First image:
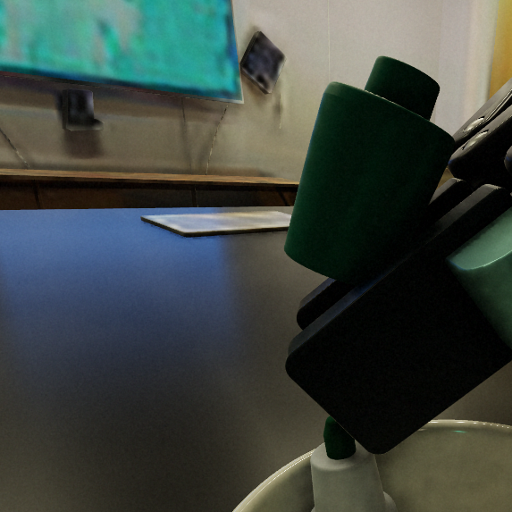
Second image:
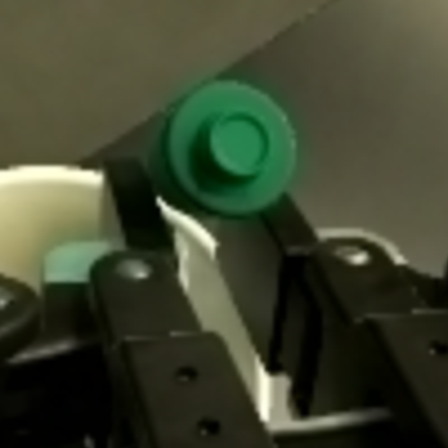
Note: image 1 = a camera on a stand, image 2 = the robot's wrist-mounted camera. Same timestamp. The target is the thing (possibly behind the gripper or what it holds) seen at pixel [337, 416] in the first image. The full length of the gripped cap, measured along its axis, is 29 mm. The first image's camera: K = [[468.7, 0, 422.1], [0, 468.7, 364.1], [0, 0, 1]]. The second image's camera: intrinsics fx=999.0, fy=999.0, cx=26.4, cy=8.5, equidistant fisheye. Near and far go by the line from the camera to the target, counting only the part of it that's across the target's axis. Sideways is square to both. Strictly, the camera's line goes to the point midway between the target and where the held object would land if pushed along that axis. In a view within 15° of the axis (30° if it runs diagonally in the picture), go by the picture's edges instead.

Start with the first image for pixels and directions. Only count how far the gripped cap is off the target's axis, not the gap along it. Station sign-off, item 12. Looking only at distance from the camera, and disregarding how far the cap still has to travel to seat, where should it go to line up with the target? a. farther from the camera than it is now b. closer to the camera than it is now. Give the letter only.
b
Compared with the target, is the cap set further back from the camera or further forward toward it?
Further back
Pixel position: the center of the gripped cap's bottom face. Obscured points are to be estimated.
[337, 268]
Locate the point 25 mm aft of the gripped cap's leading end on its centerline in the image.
[395, 97]
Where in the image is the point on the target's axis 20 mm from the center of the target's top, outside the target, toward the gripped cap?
[336, 304]
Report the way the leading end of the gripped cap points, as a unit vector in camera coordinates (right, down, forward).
[-0.37, 0.87, 0.32]
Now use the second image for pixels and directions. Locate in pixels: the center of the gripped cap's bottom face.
[197, 167]
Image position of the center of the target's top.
[164, 228]
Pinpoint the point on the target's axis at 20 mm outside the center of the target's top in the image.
[181, 180]
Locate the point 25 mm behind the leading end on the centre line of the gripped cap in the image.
[234, 141]
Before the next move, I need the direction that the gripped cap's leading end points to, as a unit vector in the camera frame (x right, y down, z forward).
[-0.03, 0.29, 0.96]
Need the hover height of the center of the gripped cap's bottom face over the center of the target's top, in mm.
25.2 mm
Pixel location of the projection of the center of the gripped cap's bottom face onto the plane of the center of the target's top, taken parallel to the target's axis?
[174, 229]
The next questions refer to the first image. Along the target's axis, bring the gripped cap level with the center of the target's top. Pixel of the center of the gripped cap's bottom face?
[338, 411]
